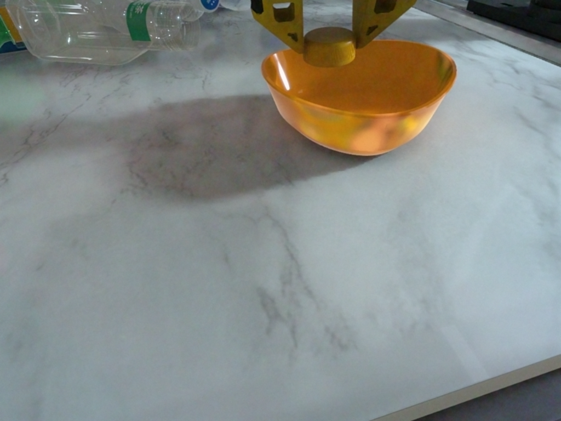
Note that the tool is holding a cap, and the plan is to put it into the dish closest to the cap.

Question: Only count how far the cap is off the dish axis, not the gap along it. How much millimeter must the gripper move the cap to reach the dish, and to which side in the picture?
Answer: 15.2 mm to the right
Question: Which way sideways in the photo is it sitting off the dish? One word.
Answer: left
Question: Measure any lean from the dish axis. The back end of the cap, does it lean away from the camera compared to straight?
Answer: No
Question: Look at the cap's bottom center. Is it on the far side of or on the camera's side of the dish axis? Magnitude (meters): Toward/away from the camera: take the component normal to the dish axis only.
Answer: 0.0119 m to the far side
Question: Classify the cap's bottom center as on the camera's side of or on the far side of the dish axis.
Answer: Far side
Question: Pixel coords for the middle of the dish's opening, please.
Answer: (354, 67)
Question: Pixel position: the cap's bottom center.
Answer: (328, 56)
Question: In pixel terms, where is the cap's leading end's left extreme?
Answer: (302, 57)
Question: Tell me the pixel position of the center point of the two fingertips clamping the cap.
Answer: (327, 55)
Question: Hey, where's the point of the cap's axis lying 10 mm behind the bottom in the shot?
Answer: (329, 38)
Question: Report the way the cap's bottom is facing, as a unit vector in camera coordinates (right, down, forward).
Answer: [0.07, 0.69, 0.72]
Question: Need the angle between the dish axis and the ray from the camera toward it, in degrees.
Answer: 70
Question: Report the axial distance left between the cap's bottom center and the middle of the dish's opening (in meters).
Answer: 0.0022
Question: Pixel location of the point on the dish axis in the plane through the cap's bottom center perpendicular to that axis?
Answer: (355, 63)
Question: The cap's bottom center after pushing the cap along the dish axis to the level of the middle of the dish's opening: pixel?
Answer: (328, 60)
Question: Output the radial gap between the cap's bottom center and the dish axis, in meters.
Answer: 0.0193
